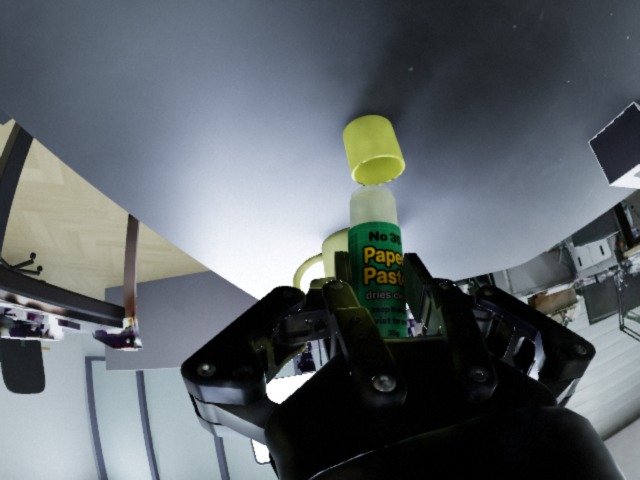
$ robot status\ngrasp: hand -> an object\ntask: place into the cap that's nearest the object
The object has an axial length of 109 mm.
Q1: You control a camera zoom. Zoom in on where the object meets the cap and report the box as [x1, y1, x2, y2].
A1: [220, 110, 520, 410]
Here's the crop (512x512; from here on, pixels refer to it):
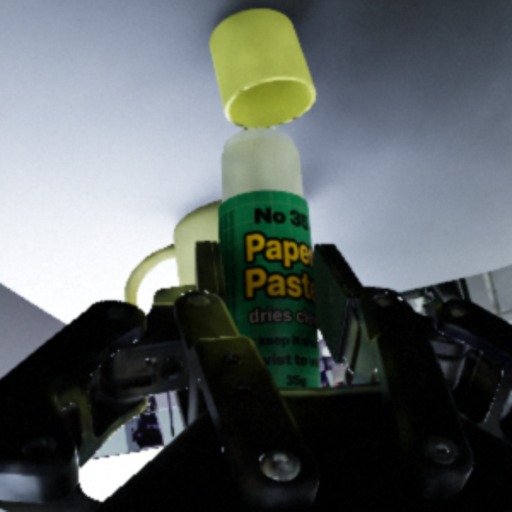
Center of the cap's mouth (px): (270, 104)
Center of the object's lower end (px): (259, 146)
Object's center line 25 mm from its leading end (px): (263, 211)
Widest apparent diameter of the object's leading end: 71 px
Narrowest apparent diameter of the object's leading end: 37 px
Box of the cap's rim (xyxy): [229, 79, 312, 126]
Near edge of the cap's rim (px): (265, 81)
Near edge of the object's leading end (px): (254, 126)
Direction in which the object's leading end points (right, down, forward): [0.02, -0.92, 0.40]
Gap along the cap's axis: 5 mm
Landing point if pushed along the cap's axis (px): (256, 134)
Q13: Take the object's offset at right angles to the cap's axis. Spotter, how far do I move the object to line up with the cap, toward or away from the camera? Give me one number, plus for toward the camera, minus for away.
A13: +17 mm
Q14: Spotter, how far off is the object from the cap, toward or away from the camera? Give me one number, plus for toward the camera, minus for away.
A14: -17 mm
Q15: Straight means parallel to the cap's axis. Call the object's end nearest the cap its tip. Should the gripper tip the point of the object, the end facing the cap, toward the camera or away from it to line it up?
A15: Toward the camera
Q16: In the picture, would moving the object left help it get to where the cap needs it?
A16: No
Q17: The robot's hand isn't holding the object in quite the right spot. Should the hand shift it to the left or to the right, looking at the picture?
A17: It should shift it to the right.
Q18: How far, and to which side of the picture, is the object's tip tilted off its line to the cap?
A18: 8° to the right
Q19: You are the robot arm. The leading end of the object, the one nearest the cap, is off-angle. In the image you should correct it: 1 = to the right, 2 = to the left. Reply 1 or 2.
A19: 2
